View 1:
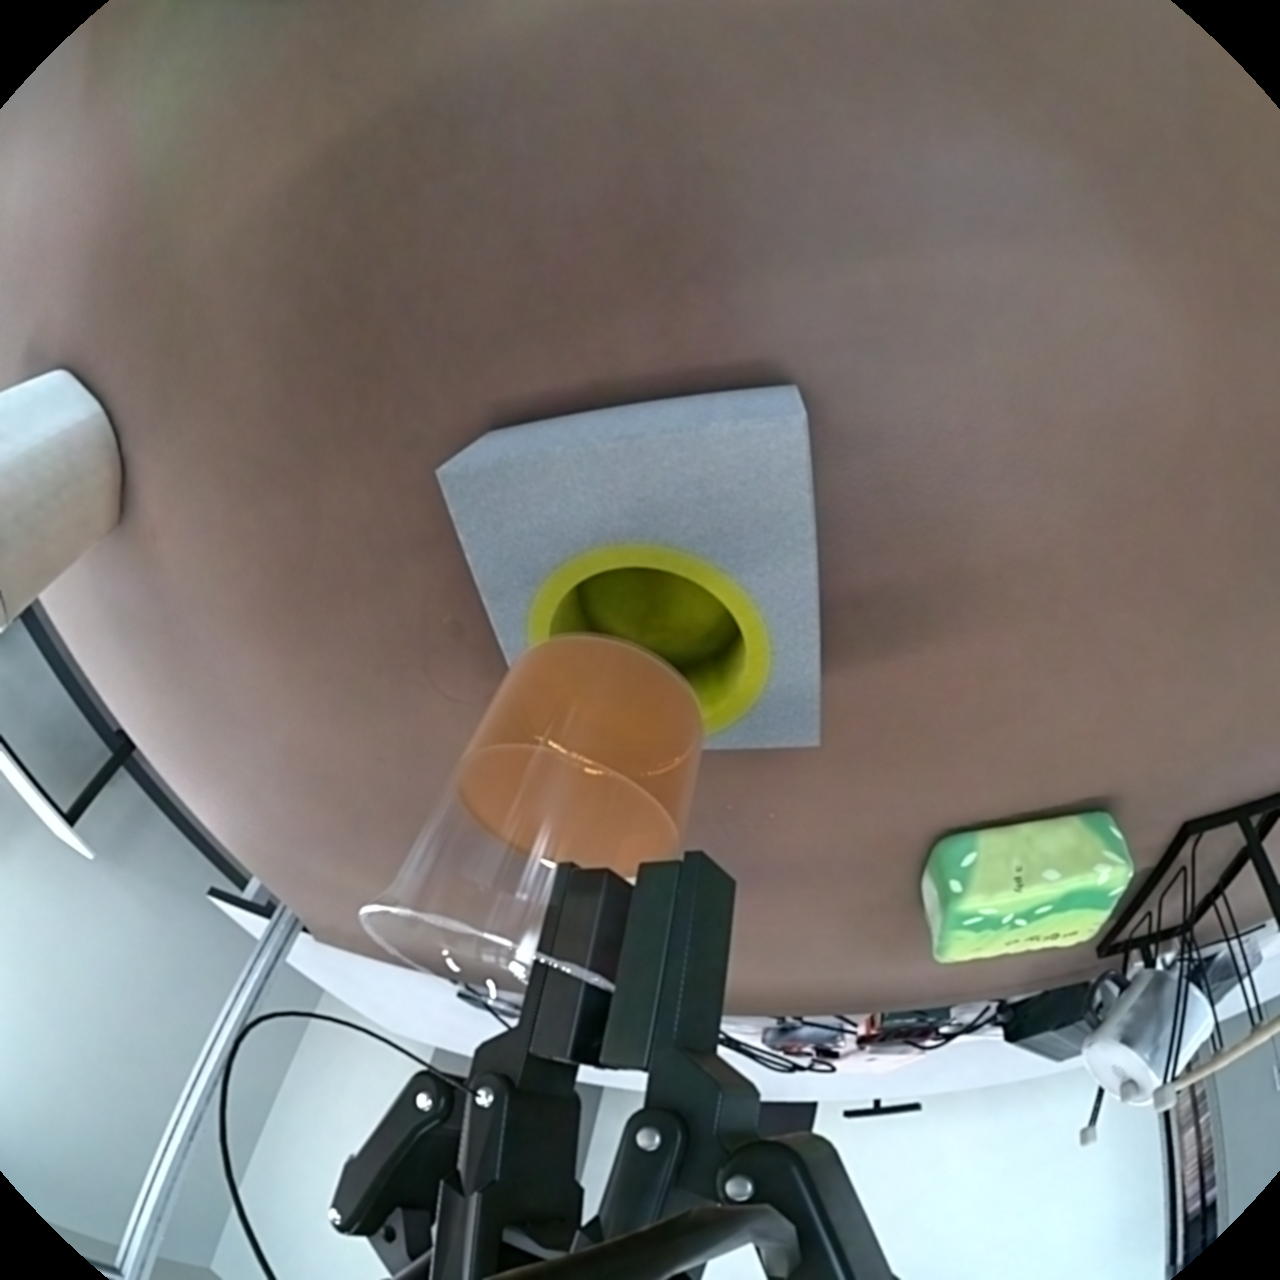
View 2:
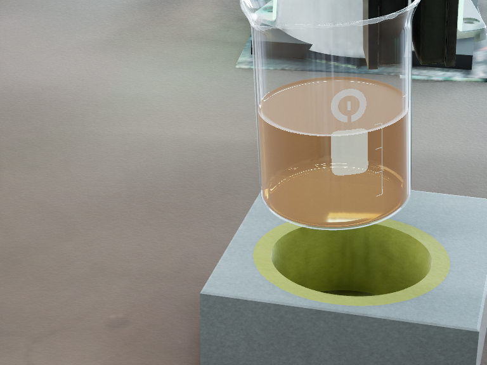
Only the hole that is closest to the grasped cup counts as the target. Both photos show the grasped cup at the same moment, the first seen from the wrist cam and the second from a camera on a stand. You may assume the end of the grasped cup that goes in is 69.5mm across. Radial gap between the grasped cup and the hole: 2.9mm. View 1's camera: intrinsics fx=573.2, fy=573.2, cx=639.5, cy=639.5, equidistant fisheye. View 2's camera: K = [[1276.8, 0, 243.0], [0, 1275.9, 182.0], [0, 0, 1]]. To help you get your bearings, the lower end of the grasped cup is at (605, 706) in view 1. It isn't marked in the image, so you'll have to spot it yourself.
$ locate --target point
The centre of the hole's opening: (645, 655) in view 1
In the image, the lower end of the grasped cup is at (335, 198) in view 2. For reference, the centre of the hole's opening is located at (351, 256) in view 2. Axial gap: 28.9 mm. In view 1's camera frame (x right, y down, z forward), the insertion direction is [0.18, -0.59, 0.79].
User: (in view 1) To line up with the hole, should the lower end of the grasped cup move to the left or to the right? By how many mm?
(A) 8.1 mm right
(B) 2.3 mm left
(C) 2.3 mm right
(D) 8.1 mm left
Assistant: A
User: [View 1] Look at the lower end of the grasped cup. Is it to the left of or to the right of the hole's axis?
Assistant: left
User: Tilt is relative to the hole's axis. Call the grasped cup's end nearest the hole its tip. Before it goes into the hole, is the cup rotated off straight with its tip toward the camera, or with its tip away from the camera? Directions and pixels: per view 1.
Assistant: It's rotated with its tip toward the camera.
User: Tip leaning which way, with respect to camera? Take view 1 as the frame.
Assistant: Toward the camera.
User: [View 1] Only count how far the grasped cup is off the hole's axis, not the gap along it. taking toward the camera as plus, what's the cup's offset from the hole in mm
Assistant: -2.9 mm
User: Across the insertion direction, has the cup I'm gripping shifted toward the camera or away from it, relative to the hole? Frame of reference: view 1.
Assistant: It has shifted away from the camera.
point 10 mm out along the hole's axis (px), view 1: (640, 672)
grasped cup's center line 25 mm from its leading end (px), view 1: (584, 763)
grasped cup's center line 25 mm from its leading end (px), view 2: (334, 149)
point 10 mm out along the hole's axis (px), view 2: (352, 237)
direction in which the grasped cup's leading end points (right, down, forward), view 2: [0.06, 0.89, 0.45]
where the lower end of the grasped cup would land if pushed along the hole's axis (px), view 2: (333, 253)
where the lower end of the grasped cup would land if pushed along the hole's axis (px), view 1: (623, 654)
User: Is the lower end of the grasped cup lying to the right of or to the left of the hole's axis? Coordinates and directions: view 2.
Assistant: left
